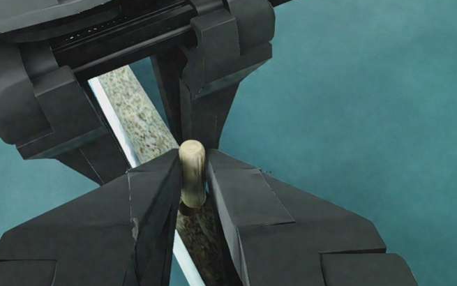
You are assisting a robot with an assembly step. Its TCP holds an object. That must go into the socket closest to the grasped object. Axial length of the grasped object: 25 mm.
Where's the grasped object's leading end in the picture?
[194, 201]

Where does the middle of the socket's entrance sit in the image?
[190, 205]

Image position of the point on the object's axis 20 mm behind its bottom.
[192, 157]

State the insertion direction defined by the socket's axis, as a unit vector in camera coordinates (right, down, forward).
[0.15, 0.71, 0.69]

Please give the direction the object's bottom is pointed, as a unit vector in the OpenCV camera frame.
[0.01, 0.77, 0.64]

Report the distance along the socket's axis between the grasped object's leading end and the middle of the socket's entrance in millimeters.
1.4 mm

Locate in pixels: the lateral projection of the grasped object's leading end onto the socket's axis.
[189, 203]

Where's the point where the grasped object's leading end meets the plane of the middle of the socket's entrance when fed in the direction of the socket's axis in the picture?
[194, 204]

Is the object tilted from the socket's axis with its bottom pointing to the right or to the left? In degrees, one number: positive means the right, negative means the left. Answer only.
-9

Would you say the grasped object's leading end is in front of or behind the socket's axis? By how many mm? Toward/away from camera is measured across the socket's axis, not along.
behind, 0.1 mm

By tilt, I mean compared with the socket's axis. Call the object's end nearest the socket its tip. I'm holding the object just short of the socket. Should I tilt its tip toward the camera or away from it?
Away from the camera.
